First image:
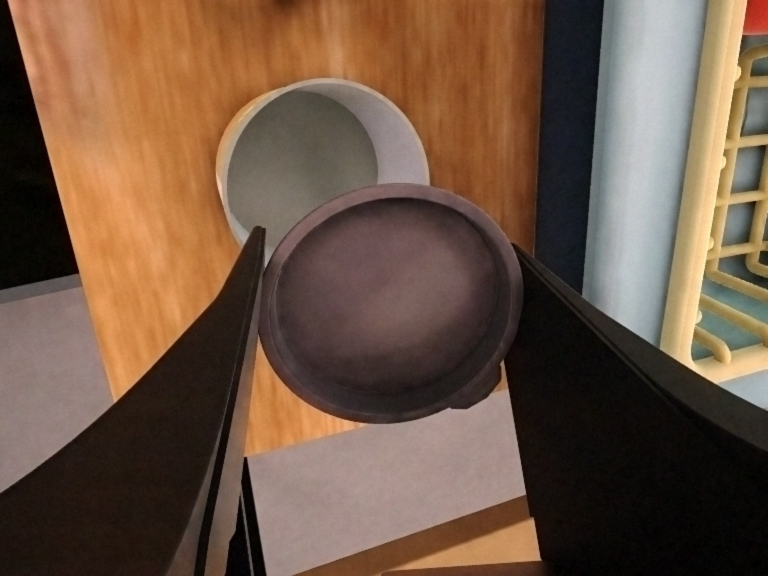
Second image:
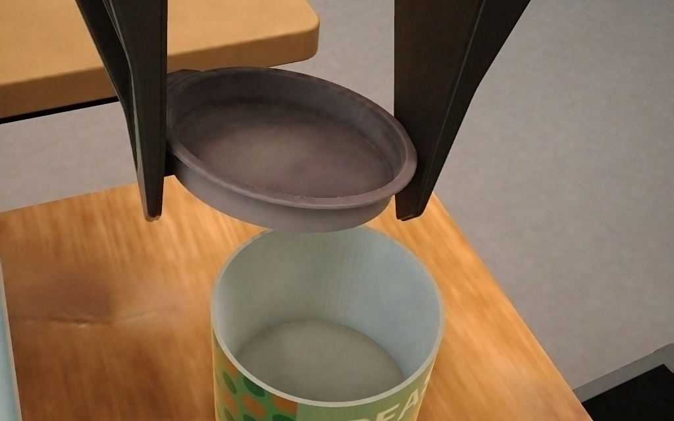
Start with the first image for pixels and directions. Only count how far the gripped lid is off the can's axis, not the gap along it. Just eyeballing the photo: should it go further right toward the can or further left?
It should go further left.
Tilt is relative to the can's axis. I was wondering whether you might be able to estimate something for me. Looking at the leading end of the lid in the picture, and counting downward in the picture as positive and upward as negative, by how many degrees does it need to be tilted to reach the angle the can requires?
+7.0°
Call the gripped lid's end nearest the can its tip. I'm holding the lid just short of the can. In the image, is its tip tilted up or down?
Up
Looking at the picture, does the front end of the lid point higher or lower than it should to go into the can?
higher
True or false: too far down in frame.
True
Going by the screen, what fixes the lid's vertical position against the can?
Bring it higher
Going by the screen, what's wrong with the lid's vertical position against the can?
It's low
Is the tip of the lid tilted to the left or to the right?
The tip is tilted to the right.
